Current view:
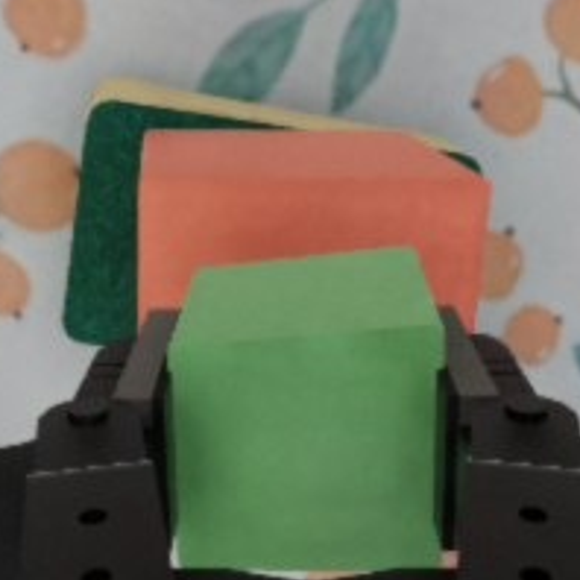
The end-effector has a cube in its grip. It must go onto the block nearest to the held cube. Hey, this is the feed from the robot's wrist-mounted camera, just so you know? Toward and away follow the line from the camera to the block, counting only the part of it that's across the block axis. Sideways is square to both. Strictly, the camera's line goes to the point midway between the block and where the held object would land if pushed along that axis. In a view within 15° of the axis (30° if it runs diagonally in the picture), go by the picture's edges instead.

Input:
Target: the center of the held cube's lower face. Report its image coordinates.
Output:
(305, 351)
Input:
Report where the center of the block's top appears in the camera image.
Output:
(310, 350)
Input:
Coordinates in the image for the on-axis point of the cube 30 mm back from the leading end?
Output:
(309, 424)
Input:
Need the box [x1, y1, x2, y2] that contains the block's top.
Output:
[135, 173, 493, 513]
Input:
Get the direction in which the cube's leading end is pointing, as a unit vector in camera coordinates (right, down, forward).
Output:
[0.02, -0.23, 0.97]
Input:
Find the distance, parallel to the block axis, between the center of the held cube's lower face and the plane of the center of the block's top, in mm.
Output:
25 mm
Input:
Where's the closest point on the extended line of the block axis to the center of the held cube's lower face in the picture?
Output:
(331, 401)
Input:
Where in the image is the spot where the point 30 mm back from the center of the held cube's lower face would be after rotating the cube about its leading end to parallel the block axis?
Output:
(335, 427)
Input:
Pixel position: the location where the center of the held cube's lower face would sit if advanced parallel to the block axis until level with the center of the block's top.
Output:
(286, 305)
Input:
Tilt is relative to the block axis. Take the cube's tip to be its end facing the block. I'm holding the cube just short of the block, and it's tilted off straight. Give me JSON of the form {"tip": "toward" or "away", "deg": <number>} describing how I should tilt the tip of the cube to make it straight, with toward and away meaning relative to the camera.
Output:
{"tip": "toward", "deg": 3.4}
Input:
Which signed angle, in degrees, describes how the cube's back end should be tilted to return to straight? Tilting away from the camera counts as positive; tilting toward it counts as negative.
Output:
+3.4°
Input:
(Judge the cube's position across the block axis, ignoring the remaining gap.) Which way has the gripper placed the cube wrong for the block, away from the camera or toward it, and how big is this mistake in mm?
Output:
Toward the camera, 11 mm.
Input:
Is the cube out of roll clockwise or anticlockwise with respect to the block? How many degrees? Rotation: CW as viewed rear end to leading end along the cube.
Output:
anticlockwise, 3.2°
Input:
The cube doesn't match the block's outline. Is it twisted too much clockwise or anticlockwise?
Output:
anticlockwise
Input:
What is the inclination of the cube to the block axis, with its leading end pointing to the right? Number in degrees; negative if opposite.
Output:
6.4
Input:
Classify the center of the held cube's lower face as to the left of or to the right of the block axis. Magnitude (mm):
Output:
left, 1 mm
